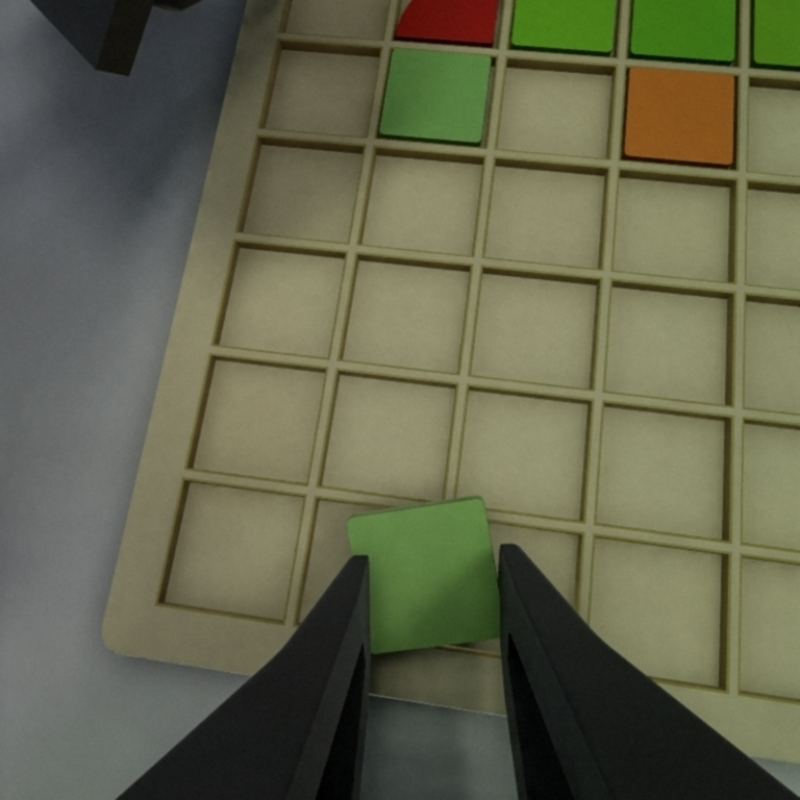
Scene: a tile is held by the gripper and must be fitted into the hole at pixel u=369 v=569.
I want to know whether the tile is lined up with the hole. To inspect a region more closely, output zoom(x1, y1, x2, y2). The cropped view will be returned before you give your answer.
zoom(270, 350, 720, 800)
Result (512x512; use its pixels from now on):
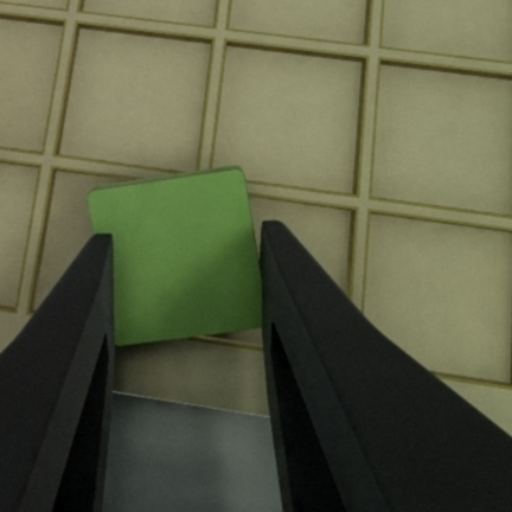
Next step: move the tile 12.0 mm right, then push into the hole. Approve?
No. That move goes the wrong way. Swing the tile's rear end 3.3° right and 14.8° up in the image, pivoting on its leading end. Twist it 16.3° clockwise, as seen from its rear end. Move the tile 12.0 mm left. Then guide it straight in.
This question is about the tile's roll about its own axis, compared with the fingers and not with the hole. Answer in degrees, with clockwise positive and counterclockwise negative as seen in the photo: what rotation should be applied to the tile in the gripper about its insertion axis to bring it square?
+8.8°
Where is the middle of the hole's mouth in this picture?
(112,249)
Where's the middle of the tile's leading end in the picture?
(178,251)
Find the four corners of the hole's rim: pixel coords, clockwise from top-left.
(53,168), (194,187), (176,335), (29,312)
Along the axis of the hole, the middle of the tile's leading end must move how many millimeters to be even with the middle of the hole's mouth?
Unclear from nearly end-on: about 7 to 22 mm. A look from the side would settle it.
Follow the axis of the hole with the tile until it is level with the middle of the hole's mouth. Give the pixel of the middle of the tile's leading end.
(179,249)
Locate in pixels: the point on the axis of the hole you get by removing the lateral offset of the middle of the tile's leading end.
(103,251)
